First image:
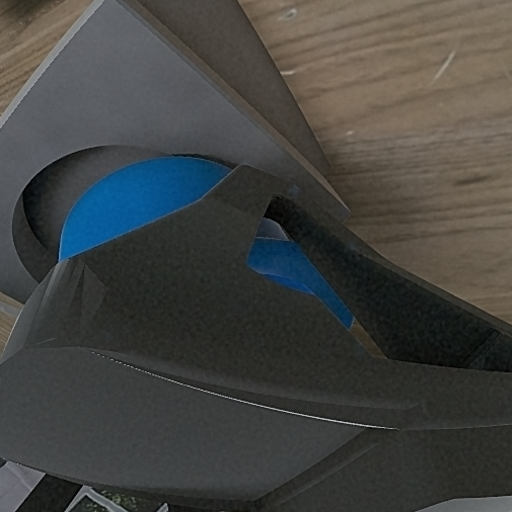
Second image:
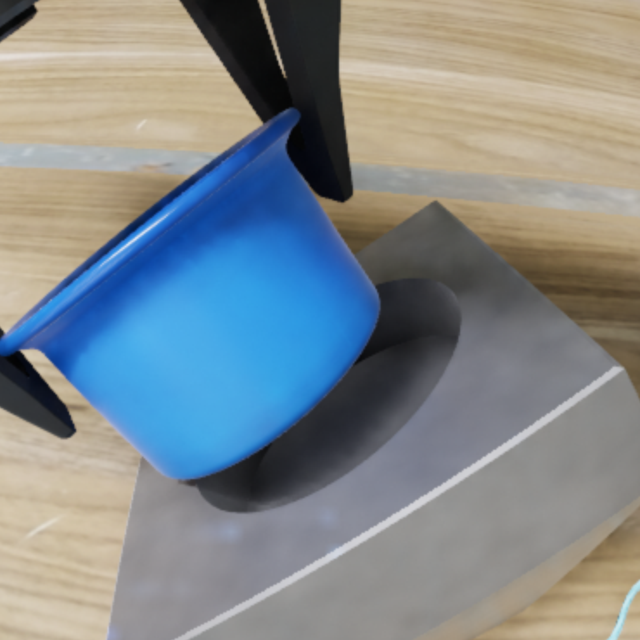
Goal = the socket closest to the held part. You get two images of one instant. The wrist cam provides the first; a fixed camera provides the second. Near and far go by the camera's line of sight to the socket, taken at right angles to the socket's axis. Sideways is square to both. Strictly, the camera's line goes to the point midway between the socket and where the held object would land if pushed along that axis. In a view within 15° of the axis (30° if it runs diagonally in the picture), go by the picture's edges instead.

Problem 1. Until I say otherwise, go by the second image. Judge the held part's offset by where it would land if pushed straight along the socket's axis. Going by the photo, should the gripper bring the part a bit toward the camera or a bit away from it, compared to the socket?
A bit toward the camera, 11.7 mm.

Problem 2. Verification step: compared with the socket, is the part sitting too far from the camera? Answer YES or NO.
YES

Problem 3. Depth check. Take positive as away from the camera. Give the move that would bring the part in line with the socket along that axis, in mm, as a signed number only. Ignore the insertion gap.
-11.7

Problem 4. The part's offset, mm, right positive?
-8.3 mm

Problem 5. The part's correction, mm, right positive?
8.3 mm

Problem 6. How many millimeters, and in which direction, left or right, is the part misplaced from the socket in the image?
8.3 mm, left

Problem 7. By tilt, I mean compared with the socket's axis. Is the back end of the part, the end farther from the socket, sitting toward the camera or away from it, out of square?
Away from it

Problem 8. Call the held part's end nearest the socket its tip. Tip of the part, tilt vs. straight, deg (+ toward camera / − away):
4°

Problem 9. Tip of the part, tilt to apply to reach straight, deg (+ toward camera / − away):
-4°
